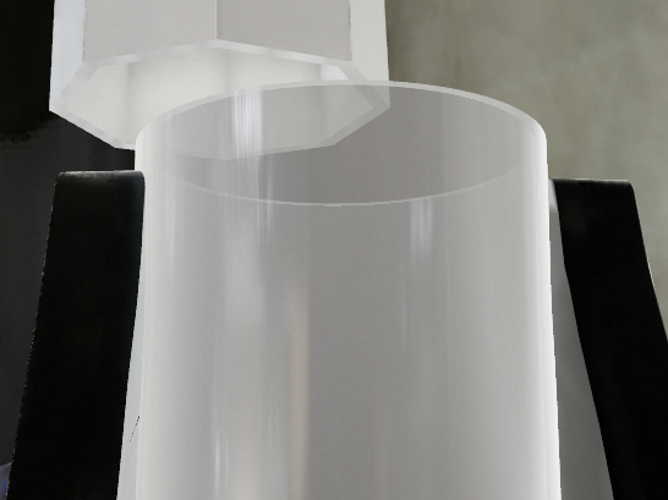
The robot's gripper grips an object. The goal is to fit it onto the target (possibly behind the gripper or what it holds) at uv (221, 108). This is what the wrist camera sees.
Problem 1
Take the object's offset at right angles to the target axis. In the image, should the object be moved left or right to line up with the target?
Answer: Left
